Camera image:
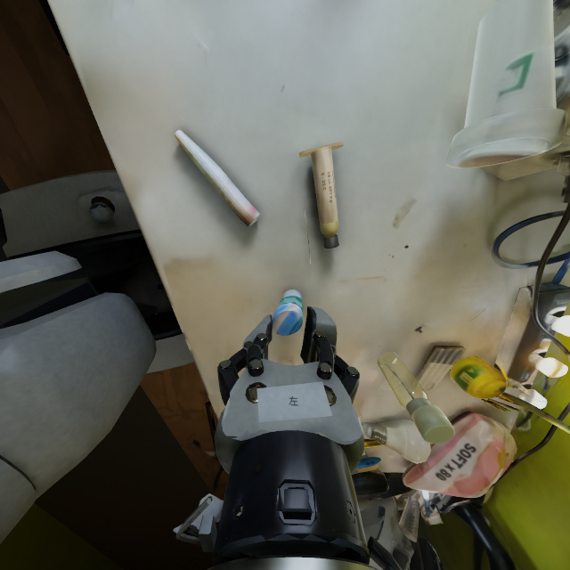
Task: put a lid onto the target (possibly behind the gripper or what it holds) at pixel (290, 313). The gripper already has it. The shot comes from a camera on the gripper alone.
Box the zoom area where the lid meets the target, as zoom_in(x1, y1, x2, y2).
zoom_in(240, 260, 340, 360)
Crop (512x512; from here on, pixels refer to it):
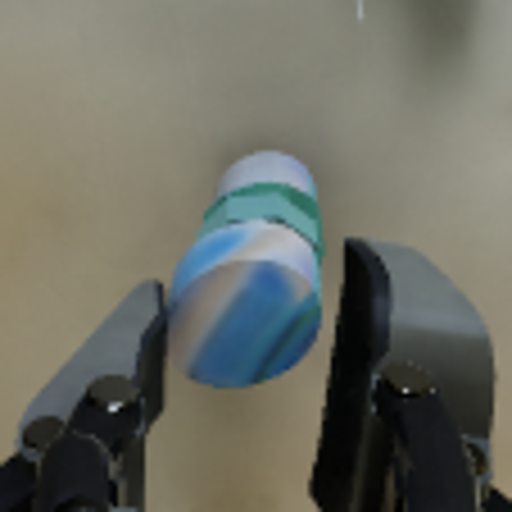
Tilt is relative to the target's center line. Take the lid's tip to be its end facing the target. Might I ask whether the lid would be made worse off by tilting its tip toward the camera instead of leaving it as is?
Yes
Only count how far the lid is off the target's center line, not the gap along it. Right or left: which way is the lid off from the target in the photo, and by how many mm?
Left, 3.3 mm
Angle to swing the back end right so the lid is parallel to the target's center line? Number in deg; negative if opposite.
0
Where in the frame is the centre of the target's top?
(259, 272)
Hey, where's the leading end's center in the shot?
(244, 284)
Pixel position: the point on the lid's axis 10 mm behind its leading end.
(244, 314)
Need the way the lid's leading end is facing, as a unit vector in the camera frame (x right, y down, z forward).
[-0.01, -0.47, 0.88]
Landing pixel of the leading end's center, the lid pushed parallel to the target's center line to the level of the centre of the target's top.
(243, 271)
